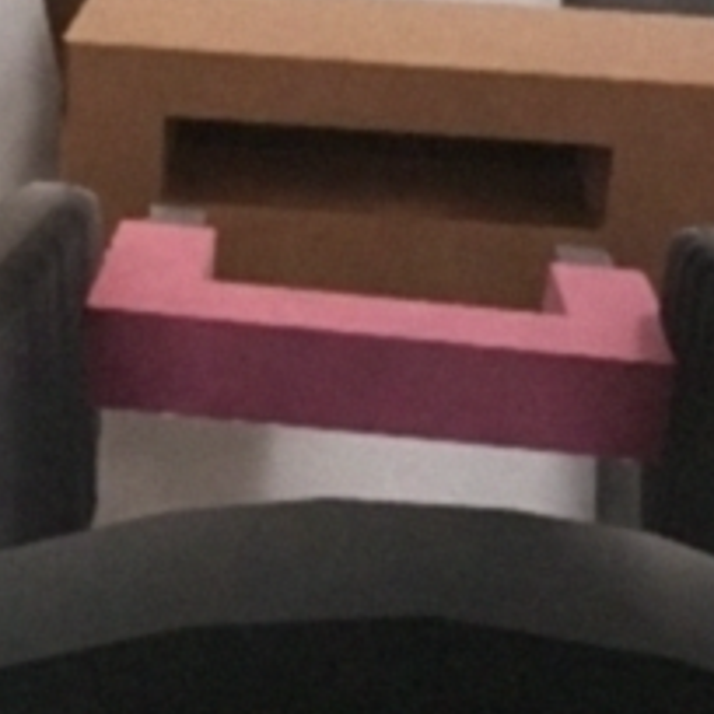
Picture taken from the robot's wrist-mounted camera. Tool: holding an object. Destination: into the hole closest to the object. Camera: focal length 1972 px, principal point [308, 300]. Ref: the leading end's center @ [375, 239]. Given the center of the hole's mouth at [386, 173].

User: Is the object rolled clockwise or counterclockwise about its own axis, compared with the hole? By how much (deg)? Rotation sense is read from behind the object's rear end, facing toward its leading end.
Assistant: clockwise, 2°

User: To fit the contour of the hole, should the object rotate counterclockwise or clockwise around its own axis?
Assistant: counterclockwise

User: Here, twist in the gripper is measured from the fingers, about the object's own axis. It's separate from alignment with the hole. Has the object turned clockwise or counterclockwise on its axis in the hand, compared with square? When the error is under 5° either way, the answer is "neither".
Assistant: neither

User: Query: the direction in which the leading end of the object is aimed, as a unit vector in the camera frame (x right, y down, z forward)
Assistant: [0.02, -0.30, 0.95]

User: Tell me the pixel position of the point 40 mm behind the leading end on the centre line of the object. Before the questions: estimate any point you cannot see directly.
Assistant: [380, 386]

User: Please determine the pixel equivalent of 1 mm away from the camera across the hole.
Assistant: 9.7

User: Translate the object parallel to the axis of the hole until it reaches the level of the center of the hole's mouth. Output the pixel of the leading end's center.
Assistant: [370, 190]

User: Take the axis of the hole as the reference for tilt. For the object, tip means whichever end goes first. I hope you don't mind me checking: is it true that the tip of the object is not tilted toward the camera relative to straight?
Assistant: Yes

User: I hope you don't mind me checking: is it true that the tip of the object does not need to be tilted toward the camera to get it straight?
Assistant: No

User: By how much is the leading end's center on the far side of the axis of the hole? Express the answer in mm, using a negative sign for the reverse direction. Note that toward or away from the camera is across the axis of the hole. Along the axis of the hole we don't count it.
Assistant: 1.5

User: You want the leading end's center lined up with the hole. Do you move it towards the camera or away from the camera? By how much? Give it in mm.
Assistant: towards, 1.5 mm

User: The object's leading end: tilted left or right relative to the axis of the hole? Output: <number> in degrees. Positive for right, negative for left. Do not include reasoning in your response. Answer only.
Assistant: 1
